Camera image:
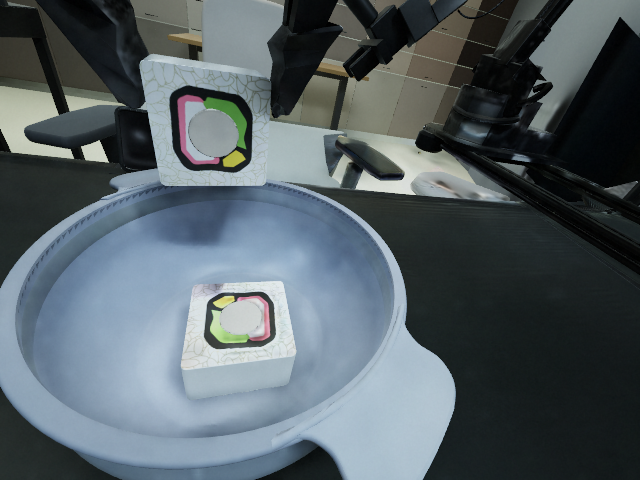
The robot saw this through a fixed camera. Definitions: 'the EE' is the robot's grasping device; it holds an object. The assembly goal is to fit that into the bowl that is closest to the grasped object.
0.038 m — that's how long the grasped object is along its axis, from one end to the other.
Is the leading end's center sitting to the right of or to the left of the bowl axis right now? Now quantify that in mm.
left, 9 mm
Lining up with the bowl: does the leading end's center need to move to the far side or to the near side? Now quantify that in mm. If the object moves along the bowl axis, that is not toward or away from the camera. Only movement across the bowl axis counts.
near side, 33 mm
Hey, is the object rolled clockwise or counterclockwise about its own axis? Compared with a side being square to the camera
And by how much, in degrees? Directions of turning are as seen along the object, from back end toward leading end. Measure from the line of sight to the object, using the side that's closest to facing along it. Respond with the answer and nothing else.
counterclockwise, 2.6°
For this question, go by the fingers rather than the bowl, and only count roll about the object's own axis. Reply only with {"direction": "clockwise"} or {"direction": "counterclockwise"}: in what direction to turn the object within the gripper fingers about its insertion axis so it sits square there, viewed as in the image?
{"direction": "clockwise"}
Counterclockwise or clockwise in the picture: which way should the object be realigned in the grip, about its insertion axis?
clockwise
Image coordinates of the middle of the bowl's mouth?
(240, 249)
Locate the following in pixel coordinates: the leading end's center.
(215, 174)
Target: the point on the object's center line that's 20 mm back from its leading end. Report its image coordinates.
(212, 122)
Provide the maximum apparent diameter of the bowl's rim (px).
379 px
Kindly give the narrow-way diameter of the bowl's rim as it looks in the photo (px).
256 px
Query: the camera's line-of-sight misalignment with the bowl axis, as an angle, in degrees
50.7°
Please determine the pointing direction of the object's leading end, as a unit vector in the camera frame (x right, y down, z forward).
[-0.16, 0.81, 0.56]
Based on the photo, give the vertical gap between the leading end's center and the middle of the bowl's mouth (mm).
13 mm
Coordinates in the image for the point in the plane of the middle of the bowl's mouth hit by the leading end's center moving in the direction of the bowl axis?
(216, 201)
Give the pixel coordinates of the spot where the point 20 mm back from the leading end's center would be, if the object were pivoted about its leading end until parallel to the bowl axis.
(213, 123)
